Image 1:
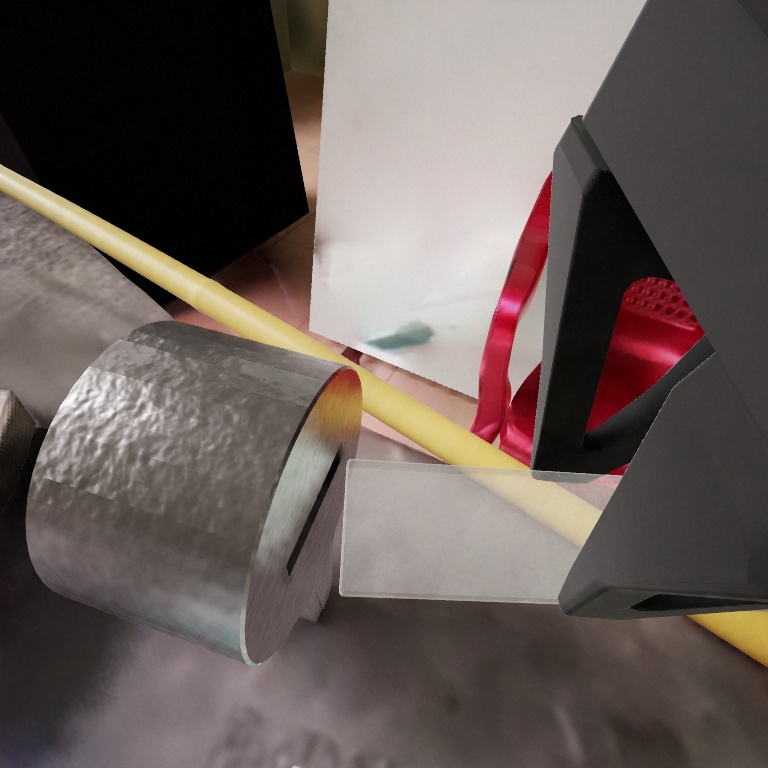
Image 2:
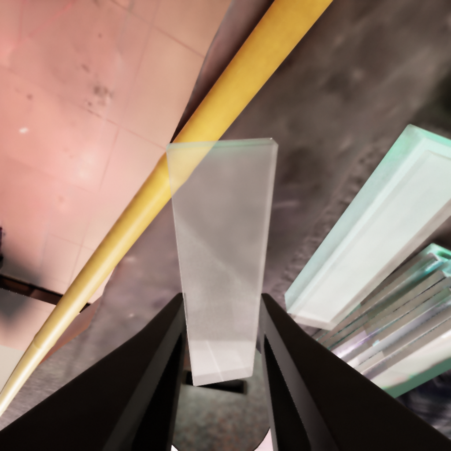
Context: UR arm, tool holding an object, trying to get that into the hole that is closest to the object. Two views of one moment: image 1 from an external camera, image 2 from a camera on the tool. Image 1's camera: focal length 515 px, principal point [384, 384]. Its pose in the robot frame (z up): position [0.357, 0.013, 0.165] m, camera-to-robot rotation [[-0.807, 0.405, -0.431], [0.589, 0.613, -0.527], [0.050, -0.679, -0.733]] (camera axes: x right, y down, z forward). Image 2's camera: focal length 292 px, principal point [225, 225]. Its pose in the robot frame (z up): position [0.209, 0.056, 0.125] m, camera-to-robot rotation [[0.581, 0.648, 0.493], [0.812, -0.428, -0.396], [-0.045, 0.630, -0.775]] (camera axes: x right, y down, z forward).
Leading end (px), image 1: [343, 524]
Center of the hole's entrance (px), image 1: [316, 508]
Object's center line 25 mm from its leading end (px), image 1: [454, 529]
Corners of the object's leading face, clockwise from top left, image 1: [347, 458], [339, 592], [338, 596], [346, 465]
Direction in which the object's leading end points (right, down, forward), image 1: [-0.99, -0.08, -0.09]
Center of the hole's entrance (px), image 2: [215, 382]
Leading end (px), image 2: [222, 376]
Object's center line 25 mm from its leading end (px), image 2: [222, 347]
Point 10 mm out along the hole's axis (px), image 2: [221, 374]
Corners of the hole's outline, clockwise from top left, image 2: [187, 371], [243, 381], [243, 393], [185, 383]
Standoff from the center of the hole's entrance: 7 mm
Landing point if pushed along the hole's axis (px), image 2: [218, 382]
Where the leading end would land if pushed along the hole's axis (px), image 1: [313, 514]
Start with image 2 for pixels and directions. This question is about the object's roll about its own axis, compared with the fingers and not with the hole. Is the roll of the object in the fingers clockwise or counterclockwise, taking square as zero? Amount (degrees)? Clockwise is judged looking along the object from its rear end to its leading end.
10° counterclockwise
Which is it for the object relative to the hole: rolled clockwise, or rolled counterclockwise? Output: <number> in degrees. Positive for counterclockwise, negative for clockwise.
11
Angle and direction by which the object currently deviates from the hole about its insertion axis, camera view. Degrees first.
11° counterclockwise
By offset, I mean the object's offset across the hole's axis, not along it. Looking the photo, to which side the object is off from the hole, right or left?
Right
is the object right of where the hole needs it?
yes
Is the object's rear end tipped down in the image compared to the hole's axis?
No
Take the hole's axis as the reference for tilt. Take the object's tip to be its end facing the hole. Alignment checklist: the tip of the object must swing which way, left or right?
left
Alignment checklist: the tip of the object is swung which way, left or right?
right
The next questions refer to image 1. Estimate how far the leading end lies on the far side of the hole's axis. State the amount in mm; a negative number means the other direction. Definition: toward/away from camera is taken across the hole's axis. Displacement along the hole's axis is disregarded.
-1
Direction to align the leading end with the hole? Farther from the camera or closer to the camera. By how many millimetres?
1 mm farther
